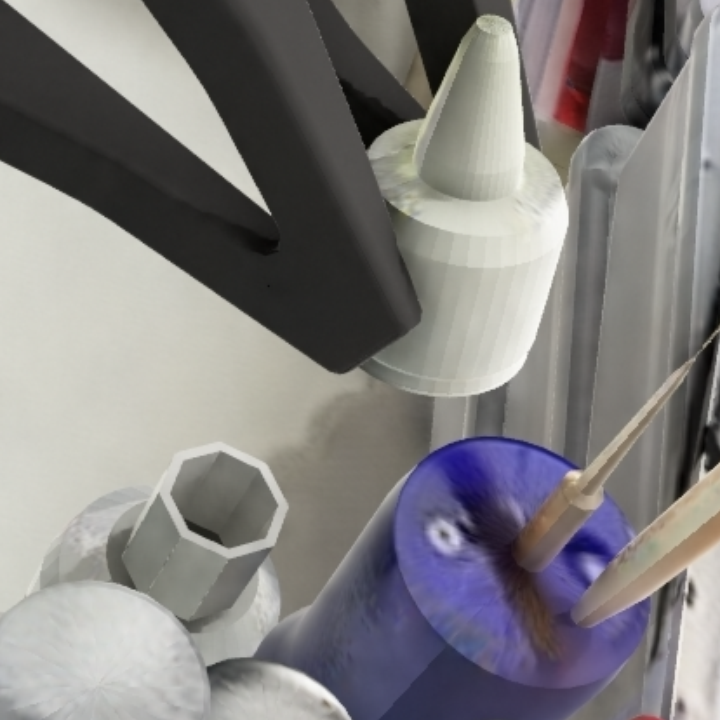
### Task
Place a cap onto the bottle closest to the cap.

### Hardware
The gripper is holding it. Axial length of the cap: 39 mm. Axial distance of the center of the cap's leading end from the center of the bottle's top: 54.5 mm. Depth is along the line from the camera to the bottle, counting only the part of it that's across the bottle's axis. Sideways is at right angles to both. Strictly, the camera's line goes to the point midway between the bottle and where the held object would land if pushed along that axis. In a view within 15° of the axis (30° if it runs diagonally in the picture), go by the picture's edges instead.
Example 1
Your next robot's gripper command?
Swing the cap's upper end 15.8 degrees right and 4.4 degrees toward the camera, pivoting on its bottom. Shift the cap 9 mm left and 5 mm away from the camera. Then guide it straight on.
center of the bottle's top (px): (224, 498)
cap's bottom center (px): (429, 327)
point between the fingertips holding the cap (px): (450, 301)
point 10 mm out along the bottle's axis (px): (248, 460)
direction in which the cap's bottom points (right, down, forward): [-0.17, 0.65, 0.74]
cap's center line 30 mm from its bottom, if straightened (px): (549, 154)
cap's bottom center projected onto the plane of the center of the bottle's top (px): (267, 561)
